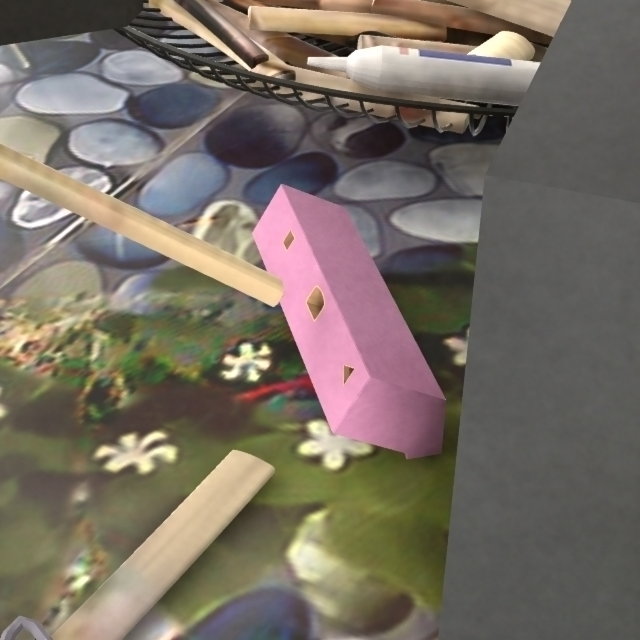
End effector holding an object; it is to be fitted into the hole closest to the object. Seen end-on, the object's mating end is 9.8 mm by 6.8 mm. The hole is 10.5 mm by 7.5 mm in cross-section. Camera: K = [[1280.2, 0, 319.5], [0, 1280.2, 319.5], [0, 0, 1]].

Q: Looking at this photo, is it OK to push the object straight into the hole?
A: No. Swing the object's tail end 7° toward the bottom of the picture and 3° to the near side, pivoting on its leading end. Shift the object 0.6 mm toward the top of the picture and 2.1 mm to the near side. Then slide it straight in.

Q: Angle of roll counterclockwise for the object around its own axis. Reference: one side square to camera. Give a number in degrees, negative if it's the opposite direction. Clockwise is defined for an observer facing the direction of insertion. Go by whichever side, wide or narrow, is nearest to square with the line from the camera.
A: -25

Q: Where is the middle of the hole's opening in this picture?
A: (316, 302)

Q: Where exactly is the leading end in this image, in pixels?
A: (278, 292)

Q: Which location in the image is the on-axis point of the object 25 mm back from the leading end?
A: (211, 260)

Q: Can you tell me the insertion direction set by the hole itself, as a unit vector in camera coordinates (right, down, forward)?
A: [0.83, 0.27, 0.48]

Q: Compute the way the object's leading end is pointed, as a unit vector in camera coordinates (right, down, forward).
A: [0.81, 0.38, 0.44]

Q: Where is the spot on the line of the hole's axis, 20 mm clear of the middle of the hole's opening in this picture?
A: (262, 284)

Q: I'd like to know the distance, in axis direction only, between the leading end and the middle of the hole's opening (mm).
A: 12.6

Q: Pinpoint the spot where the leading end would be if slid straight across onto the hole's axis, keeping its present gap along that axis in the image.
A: (282, 291)

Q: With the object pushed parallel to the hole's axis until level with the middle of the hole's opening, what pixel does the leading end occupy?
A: (312, 303)

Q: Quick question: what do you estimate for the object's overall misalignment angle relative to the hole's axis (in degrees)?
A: 7
